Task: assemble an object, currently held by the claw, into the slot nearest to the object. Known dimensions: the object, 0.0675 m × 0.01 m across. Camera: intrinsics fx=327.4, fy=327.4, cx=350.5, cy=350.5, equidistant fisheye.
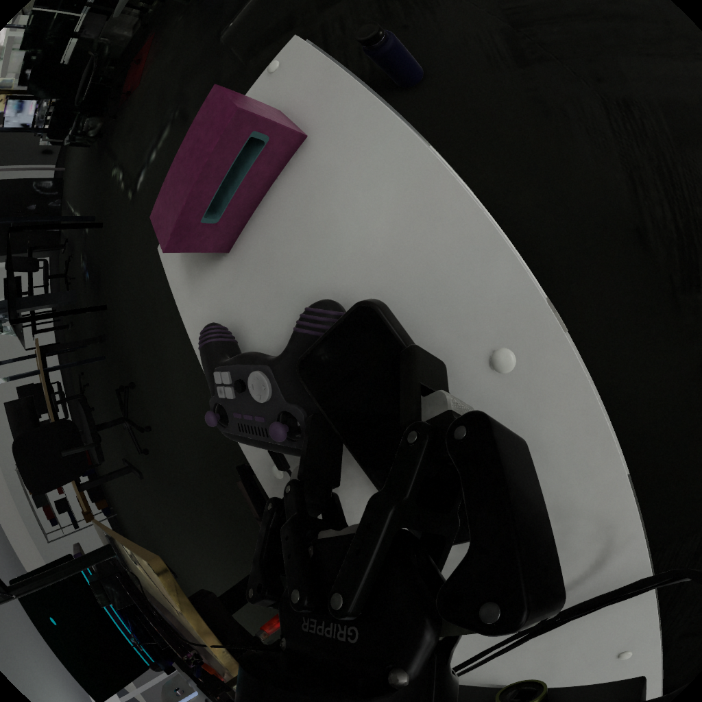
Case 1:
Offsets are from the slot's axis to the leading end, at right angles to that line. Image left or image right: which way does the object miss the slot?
Image left

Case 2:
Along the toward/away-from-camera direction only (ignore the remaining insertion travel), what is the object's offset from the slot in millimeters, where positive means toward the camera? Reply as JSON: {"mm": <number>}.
{"mm": 8}

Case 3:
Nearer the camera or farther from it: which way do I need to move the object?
Farther from it.

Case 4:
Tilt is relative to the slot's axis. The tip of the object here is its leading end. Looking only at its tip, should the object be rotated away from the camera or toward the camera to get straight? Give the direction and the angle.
Away from the camera, 5°

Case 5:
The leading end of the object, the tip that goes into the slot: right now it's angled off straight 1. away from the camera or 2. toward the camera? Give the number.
2

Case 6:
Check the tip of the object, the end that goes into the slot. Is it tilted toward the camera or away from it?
Toward the camera
